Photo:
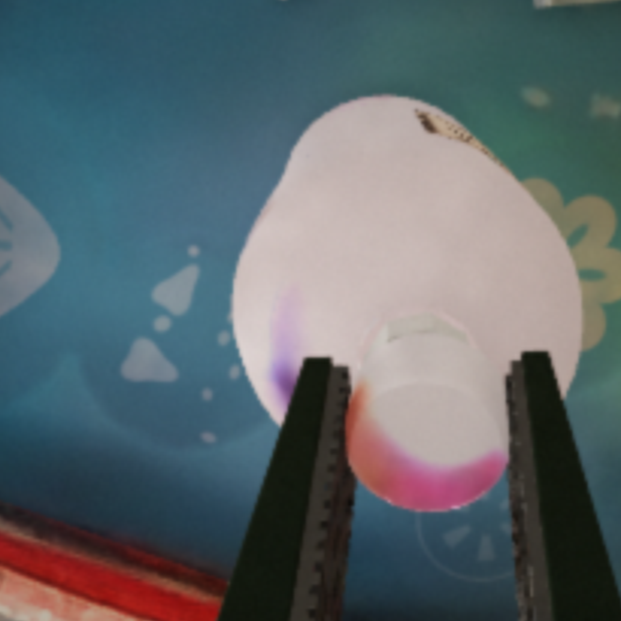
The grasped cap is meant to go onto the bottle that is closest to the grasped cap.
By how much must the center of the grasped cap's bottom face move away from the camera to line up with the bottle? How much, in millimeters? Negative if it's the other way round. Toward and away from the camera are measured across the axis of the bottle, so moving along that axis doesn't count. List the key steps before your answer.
Leading end at (429, 402), bottle at (423, 384)
Gap along the axis ≈ 17.4 mm
Pushed straight on, it lands at (423, 373)
Its miss has a component of 10.5 px closer to the camera
Scale that way ≈ 5.0 px/mm
Offset = 10.5 / 5.0 = 2.1 mm
So: 2.1
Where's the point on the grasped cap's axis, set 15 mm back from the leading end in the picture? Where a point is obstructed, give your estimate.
(427, 444)
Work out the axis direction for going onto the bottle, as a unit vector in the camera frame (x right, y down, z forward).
[-0.13, -0.20, 0.97]
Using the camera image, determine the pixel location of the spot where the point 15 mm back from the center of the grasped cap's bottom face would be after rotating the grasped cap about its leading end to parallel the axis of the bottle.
(436, 432)
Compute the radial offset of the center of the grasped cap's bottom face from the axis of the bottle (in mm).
2.1 mm
